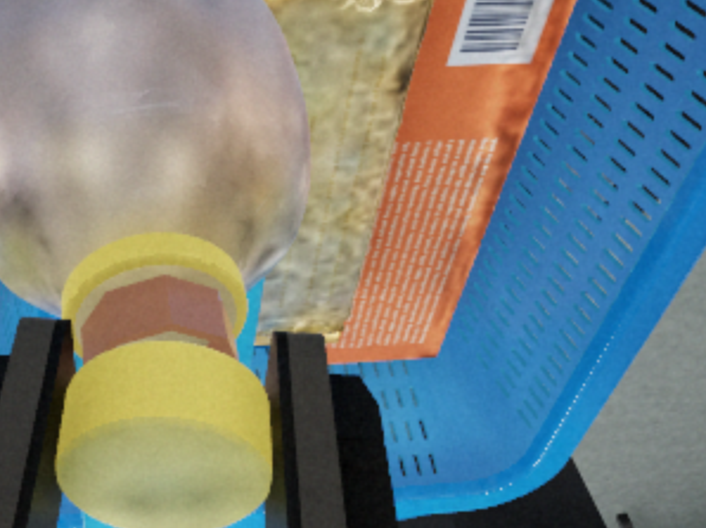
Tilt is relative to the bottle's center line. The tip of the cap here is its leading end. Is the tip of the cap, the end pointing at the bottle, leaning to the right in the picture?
Yes
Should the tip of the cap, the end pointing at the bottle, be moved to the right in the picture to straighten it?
No
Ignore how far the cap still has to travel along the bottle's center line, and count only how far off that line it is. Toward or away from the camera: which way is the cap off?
Toward the camera
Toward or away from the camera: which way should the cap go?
Away from the camera
